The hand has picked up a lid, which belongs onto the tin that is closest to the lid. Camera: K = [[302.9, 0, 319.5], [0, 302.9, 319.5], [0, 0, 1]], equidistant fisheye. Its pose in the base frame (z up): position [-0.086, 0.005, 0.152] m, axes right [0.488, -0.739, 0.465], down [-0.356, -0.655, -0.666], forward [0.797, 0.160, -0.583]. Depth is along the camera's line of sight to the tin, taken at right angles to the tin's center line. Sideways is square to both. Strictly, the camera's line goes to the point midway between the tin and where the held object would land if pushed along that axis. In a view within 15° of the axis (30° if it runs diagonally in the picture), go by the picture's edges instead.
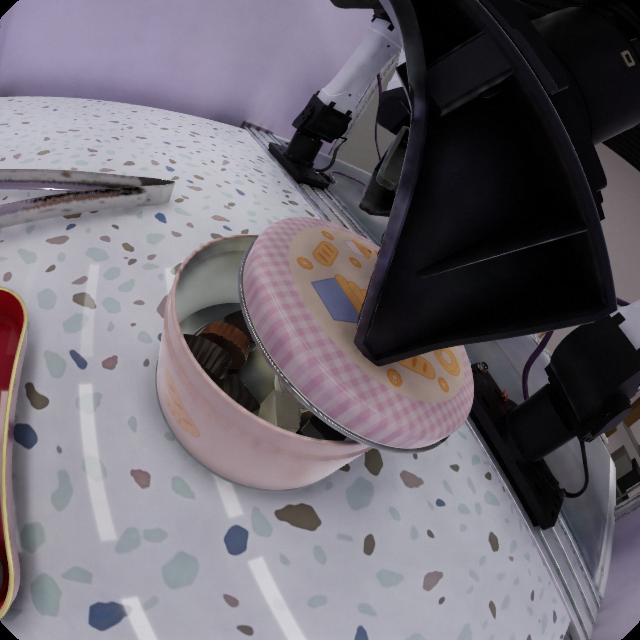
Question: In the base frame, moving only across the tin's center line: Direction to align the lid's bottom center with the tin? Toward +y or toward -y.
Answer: +y
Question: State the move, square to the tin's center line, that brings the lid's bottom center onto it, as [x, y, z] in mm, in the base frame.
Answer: [-16.3, 22.7, 0.0]
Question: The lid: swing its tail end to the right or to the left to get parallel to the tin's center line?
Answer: Left
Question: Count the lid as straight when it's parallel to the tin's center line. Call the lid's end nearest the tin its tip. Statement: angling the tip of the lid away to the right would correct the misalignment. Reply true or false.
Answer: true
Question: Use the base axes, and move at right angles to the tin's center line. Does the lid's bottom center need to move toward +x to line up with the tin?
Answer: No
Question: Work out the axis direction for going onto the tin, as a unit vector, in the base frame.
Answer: [0.00, 0.00, -1.00]
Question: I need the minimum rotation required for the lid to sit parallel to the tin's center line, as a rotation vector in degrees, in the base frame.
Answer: [-4, -1, 0]
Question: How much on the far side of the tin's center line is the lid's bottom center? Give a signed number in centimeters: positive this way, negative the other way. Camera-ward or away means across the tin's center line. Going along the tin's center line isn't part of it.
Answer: 1.31
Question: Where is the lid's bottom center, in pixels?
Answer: (368, 322)
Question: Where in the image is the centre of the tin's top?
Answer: (311, 314)
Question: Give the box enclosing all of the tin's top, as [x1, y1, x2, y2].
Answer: [172, 233, 419, 445]
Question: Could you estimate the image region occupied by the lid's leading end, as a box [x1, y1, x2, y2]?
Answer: [237, 231, 459, 454]
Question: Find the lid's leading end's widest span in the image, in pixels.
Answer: 274 px
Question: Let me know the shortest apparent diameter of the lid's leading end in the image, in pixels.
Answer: 154 px
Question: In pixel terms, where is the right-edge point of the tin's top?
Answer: (418, 394)
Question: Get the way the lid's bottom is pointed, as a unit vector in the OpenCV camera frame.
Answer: [-0.53, 0.62, 0.58]
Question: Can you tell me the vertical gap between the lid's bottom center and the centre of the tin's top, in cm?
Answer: 0.77 cm
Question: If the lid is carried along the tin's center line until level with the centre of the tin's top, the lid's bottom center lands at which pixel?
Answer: (360, 331)
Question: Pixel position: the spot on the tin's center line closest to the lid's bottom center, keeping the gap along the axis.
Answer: (319, 302)
